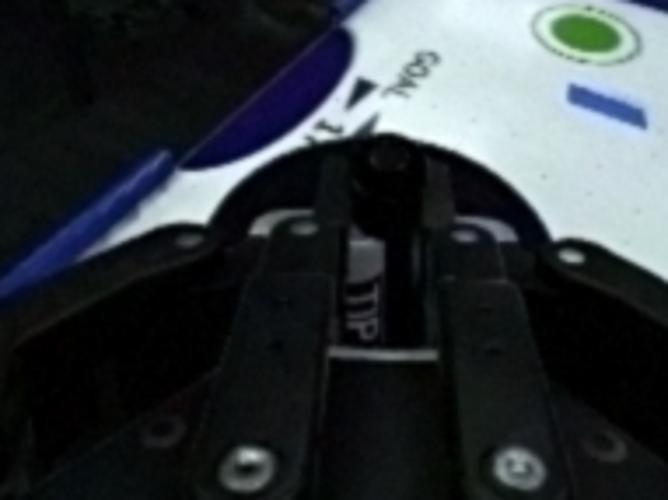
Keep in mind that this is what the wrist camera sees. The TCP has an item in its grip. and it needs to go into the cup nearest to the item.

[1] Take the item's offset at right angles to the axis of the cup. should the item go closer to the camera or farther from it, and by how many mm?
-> closer to the camera, 9 mm

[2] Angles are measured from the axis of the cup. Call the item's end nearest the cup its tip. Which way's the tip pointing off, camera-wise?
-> Away from the camera.

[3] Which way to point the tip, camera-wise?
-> Toward the camera.

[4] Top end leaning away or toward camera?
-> toward
